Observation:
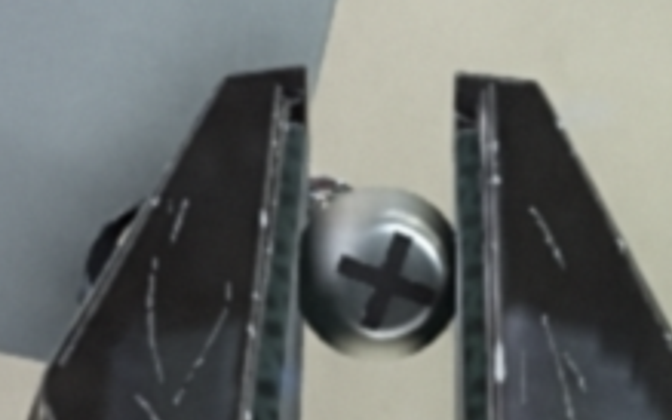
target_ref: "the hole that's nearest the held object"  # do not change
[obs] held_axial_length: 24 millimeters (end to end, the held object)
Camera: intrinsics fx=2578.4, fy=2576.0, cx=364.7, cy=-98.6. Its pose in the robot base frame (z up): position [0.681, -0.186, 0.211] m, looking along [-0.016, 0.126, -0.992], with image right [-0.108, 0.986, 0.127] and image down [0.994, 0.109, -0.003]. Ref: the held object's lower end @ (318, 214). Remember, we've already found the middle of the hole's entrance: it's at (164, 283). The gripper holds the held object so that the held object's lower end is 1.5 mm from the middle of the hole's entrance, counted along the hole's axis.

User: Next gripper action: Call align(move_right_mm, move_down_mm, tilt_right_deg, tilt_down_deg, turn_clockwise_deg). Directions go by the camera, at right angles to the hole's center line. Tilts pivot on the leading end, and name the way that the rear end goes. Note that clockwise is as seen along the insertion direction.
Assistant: align(-7.6, 3.5, 0, 0, 0)

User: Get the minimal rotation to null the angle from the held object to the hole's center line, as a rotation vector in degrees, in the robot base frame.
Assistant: [0, 0, 0]

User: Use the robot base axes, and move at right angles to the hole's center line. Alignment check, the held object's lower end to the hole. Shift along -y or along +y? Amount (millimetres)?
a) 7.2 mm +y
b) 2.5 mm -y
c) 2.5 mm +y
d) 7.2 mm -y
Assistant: d

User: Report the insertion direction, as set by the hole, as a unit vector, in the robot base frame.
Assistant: [0.00, 0.00, -1.00]
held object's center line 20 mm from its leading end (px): (373, 268)
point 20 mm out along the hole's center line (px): (187, 350)
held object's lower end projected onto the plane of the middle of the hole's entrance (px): (315, 211)
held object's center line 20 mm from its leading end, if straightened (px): (369, 270)
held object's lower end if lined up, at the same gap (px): (166, 287)
